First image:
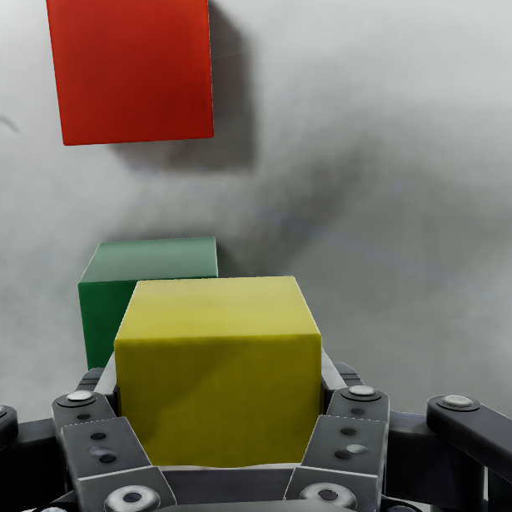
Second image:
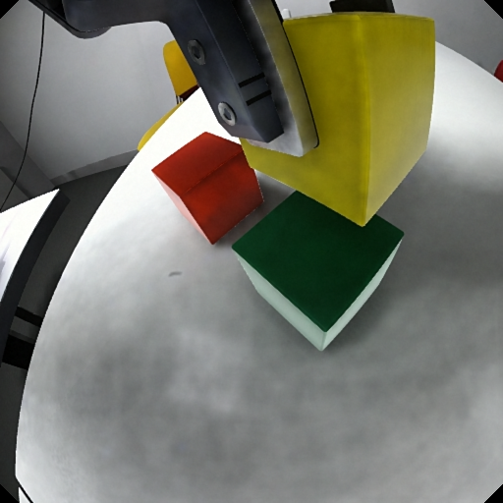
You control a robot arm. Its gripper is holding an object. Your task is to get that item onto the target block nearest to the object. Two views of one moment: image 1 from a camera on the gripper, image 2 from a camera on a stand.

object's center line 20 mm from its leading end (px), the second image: (336, 104)
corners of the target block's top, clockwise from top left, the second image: (228, 245), (310, 176), (406, 231), (326, 333)
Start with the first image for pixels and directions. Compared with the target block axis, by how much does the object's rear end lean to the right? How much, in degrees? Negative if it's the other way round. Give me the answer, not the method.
-1.1
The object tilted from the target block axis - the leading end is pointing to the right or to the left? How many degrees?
1.1° right
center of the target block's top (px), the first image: (153, 344)
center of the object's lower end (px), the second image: (341, 154)
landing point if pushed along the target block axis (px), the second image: (340, 194)
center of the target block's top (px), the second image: (319, 238)
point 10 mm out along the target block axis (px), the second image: (318, 221)
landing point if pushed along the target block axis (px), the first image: (216, 323)
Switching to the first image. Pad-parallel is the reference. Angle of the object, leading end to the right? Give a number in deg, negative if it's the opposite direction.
0.2
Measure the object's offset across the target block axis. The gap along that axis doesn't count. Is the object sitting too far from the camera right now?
No
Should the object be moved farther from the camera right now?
Yes
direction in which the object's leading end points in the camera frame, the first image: [0.01, -0.24, 0.97]
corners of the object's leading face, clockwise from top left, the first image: (137, 279), (294, 275), (294, 418), (146, 421)
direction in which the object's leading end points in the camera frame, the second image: [0.29, 0.55, 0.78]
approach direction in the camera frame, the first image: [0.00, -0.30, 0.95]
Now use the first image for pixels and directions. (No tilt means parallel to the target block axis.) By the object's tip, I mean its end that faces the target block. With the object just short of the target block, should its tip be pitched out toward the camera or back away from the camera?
Out toward the camera
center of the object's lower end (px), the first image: (217, 350)
